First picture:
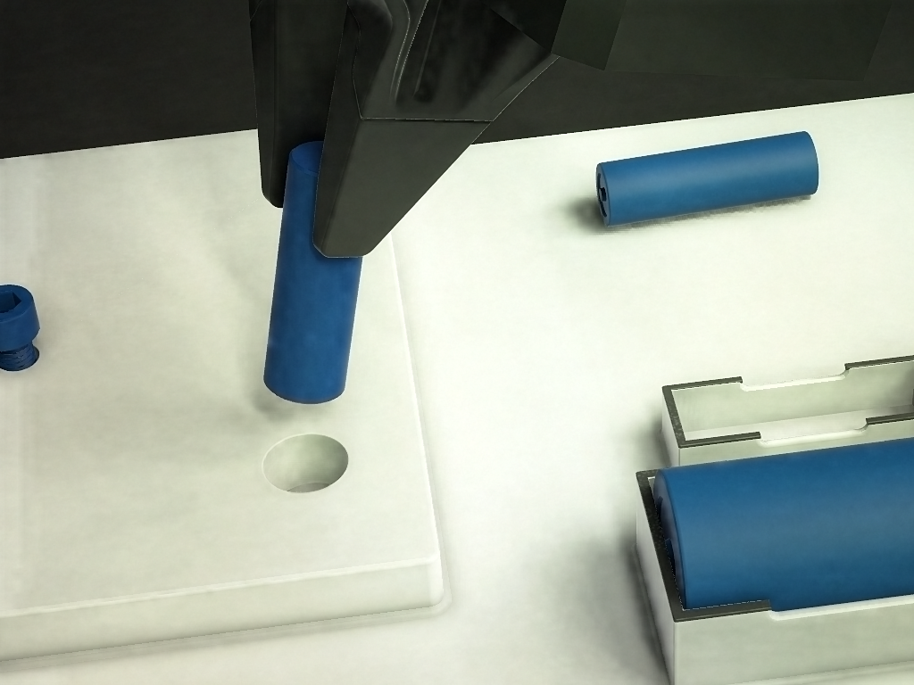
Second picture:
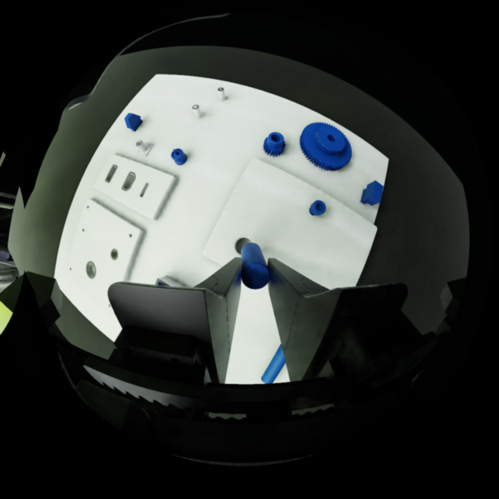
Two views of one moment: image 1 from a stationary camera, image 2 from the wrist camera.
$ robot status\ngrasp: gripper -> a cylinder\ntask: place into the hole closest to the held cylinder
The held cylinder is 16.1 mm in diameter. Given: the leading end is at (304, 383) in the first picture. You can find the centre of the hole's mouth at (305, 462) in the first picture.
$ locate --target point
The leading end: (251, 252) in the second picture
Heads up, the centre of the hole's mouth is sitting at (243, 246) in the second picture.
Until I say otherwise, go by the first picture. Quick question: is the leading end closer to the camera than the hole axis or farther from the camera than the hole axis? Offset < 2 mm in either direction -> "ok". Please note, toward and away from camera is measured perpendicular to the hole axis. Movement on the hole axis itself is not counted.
Farther

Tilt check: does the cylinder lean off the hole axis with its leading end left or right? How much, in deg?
13 degrees left

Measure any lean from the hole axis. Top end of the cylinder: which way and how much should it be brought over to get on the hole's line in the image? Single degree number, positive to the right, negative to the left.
-13°

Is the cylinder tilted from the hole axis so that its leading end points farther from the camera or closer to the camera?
Closer

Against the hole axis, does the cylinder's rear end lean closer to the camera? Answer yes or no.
No

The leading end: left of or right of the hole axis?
Right

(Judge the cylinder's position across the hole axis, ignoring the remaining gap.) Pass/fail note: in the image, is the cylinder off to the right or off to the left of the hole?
Off to the right

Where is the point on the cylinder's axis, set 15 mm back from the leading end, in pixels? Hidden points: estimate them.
(312, 317)

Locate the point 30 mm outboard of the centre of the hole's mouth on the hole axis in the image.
(288, 346)

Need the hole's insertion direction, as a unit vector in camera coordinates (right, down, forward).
[0.06, 0.76, 0.64]

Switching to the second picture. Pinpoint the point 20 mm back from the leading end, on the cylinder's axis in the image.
(252, 260)

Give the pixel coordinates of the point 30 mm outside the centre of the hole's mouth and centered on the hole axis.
(242, 245)

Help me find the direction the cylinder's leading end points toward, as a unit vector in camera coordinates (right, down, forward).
[-0.05, -0.27, 0.96]

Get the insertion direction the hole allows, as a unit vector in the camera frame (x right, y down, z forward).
[0.00, 0.00, 1.00]

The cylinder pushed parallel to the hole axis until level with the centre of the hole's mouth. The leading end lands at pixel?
(250, 251)

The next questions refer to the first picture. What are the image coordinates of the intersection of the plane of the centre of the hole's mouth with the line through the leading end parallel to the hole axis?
(311, 434)
